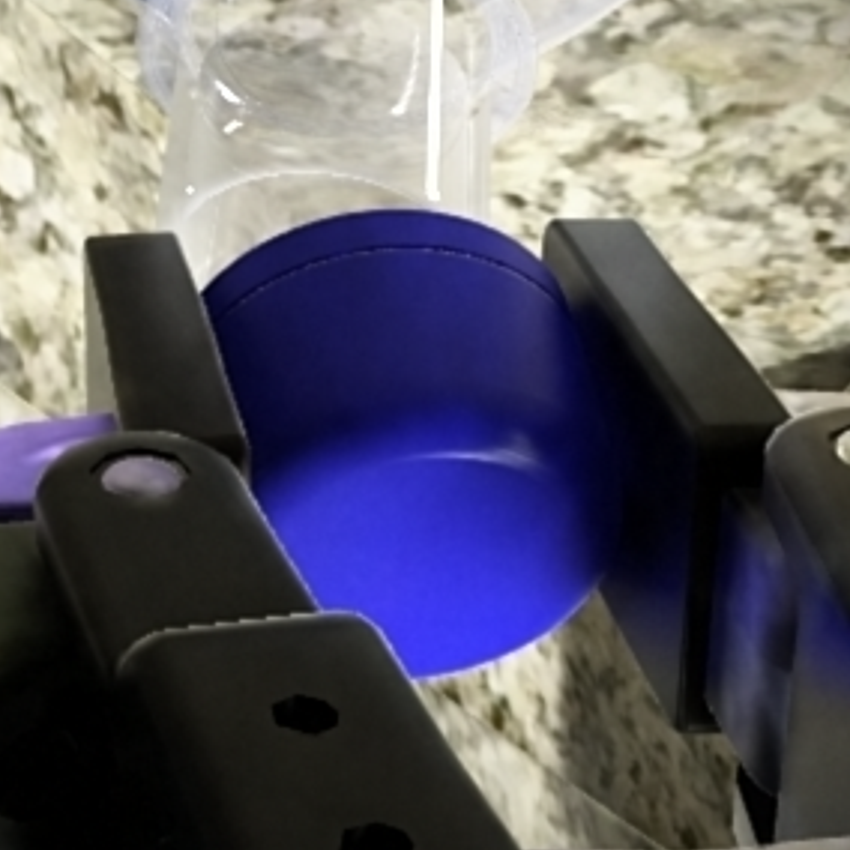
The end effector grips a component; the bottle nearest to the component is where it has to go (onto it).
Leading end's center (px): (368, 357)
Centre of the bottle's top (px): (318, 264)
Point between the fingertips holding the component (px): (351, 347)
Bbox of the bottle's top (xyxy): [154, 157, 488, 360]
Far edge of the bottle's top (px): (313, 360)
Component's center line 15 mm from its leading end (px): (405, 513)
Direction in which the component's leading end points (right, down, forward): [-0.03, -0.61, 0.79]
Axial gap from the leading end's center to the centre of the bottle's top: 6 mm
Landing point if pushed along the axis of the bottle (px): (372, 289)
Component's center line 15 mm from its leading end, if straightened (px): (357, 534)
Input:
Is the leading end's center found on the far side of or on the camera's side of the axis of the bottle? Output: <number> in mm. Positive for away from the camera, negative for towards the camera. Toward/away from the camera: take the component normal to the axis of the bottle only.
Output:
3
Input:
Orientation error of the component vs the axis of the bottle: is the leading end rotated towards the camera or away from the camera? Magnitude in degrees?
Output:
Away, 10°
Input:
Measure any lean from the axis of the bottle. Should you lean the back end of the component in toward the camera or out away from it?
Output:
away
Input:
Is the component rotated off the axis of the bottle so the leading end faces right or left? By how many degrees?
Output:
Left, 12°
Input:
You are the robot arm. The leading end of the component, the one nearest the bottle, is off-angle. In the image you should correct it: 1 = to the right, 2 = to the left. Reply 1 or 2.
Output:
1
